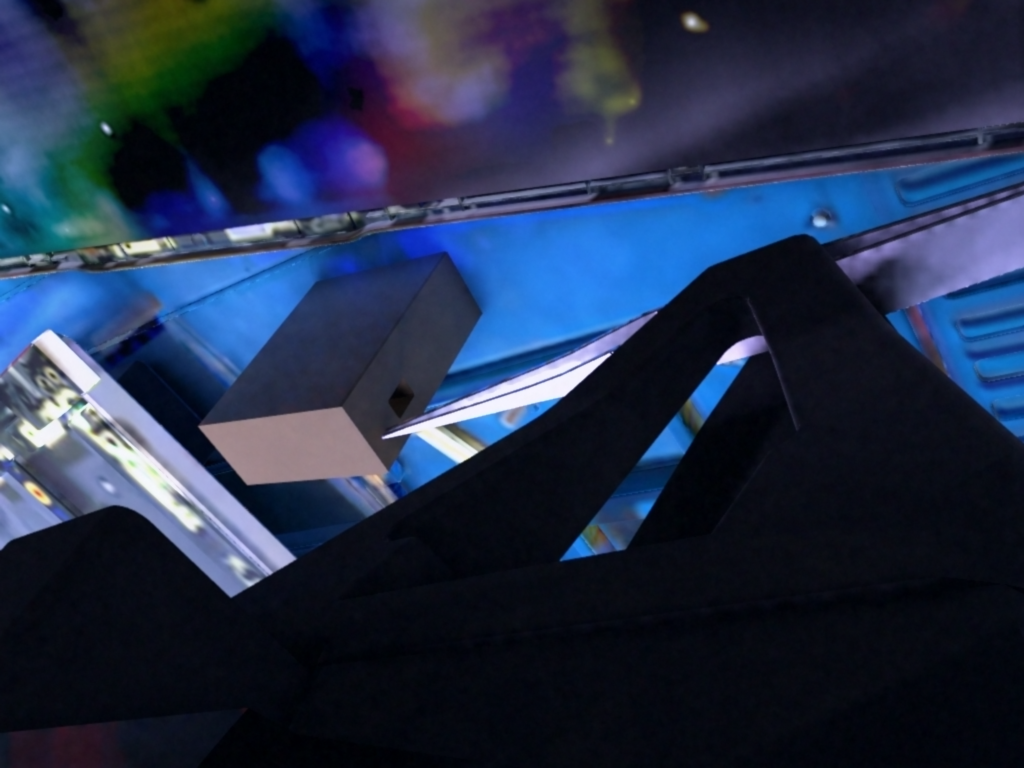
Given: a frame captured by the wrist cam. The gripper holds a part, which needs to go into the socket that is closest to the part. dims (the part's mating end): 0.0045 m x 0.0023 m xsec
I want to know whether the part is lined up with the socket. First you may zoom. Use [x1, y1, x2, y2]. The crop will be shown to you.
[330, 340, 540, 550]
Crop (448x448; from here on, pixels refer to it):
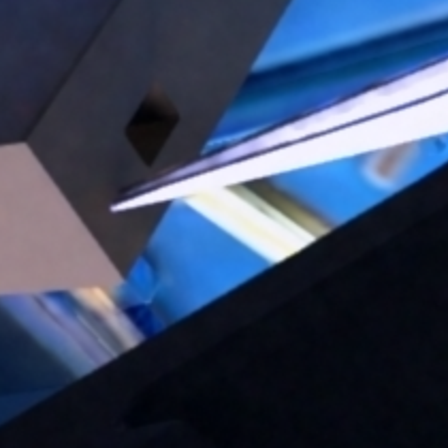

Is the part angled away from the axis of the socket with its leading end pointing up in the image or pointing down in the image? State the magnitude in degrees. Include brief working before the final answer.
Leading end at [117, 199]
30 mm back along its center line: [420, 100]
If it were straight, that would be at [443, 163]
The difference has a component of 66.2 px up in the image
At about 14.3 px/mm, that's 66.2 / 14.3 = 4.6 mm
Its tail end leans asin(4.6 / 30) = 9° that way, so its leading end points down in the image
Answer: 9 degrees down

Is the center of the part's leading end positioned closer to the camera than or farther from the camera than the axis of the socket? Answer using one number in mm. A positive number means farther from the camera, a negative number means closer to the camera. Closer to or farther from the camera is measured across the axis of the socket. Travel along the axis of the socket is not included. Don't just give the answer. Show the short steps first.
Leading end at [117, 199], socket at [152, 124]
Gap along the axis ≈ 0.4 mm
Pushed straight in, it lands at [114, 200]
Its miss has a component of 47.3 px closer to the camera
Scale that way ≈ 8.16 px/mm
Offset = 47.3 / 8.16 = 5.8 mm
Answer: -5.8

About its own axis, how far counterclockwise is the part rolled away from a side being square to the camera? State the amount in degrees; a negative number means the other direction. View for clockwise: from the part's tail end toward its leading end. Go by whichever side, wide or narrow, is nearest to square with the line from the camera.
30

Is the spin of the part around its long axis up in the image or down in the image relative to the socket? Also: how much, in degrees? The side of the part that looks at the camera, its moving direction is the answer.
2 degrees up

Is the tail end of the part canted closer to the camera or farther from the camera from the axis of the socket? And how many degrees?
3 degrees closer
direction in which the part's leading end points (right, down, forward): [-0.78, 0.26, 0.57]
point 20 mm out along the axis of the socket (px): [357, 96]
